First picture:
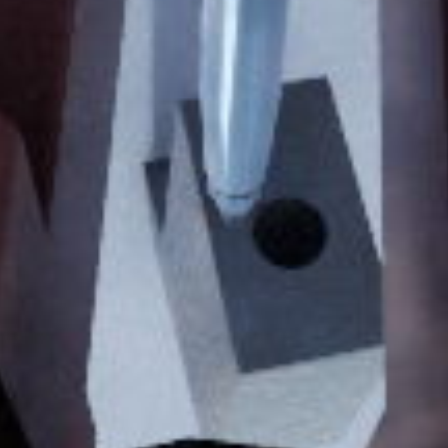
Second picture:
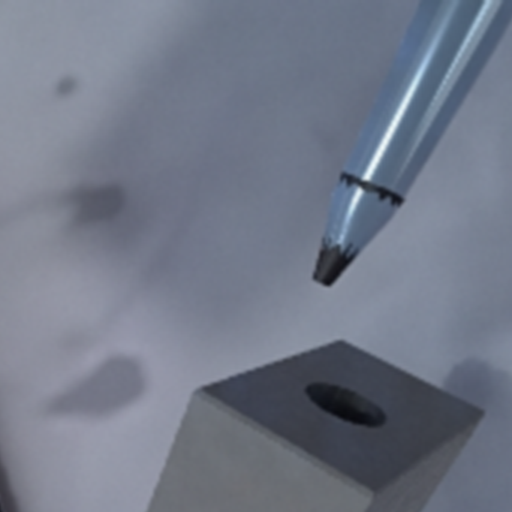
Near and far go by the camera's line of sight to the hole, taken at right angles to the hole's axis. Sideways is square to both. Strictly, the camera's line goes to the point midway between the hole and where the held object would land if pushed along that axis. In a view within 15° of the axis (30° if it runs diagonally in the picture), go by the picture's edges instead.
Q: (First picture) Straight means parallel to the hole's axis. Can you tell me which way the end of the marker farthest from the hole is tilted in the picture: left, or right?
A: Left
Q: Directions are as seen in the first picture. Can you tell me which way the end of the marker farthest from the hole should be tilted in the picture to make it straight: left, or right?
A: Right
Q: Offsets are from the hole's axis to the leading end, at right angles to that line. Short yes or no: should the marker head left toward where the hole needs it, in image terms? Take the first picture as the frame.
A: No
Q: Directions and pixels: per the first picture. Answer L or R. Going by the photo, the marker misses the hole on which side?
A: L
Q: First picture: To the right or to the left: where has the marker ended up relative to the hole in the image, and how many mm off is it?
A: To the left, 7.2 mm
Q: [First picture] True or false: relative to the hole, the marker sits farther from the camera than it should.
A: False
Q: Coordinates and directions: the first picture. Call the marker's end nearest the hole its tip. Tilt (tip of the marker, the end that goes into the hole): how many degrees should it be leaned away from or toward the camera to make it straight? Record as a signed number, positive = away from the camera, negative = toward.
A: 10°
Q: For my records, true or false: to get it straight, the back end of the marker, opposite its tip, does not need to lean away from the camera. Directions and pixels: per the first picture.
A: True
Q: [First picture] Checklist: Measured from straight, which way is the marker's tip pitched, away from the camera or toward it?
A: The tip is pitched 10° toward the camera.
